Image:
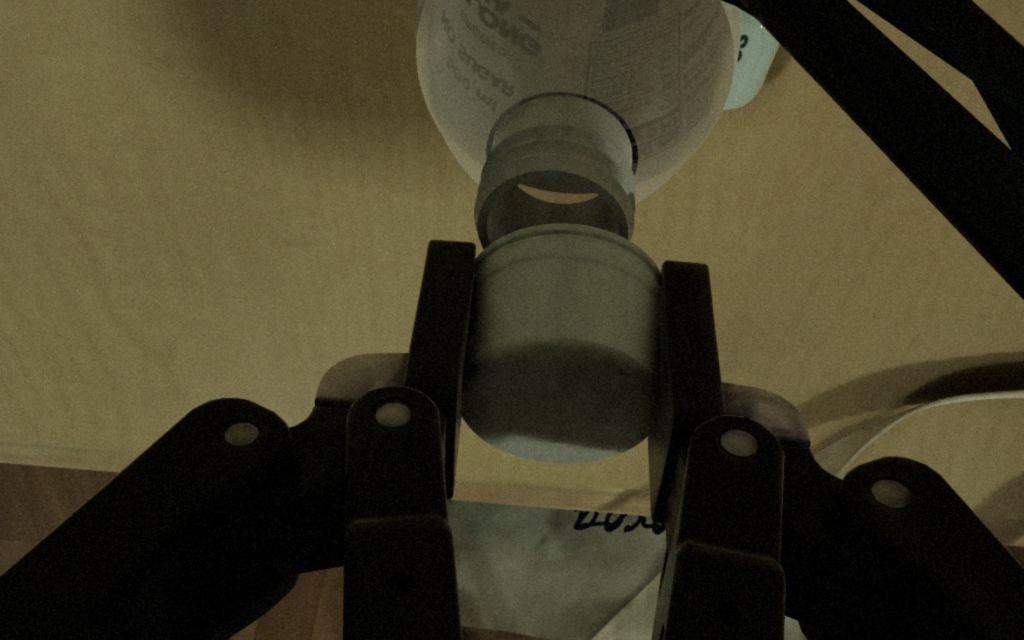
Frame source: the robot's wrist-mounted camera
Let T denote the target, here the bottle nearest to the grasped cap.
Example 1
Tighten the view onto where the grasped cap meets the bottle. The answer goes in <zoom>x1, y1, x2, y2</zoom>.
<zoom>310, 70, 760, 520</zoom>
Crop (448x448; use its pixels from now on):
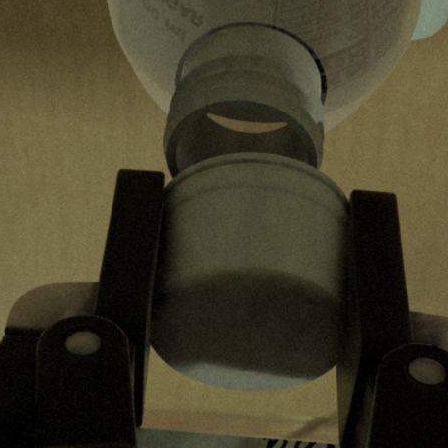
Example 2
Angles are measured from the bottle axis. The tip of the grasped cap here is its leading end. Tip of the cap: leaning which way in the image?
Left
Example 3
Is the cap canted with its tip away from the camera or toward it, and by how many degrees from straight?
Tip toward the camera, 5.8°
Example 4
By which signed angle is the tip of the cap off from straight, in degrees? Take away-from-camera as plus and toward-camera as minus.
-5.8°
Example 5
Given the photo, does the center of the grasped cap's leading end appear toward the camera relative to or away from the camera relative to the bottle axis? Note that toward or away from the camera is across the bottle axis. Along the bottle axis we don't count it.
away
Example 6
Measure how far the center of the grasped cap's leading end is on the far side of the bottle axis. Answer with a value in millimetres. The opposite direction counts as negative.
5
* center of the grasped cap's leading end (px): (253, 221)
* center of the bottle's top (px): (241, 161)
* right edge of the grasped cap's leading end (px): (352, 229)
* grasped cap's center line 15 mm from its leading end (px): (250, 294)
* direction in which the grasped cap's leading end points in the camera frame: [0.07, -0.76, 0.64]
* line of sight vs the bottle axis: 39.8°
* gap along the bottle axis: 9 mm
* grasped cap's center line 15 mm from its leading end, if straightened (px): (246, 287)
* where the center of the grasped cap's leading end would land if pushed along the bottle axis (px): (257, 183)
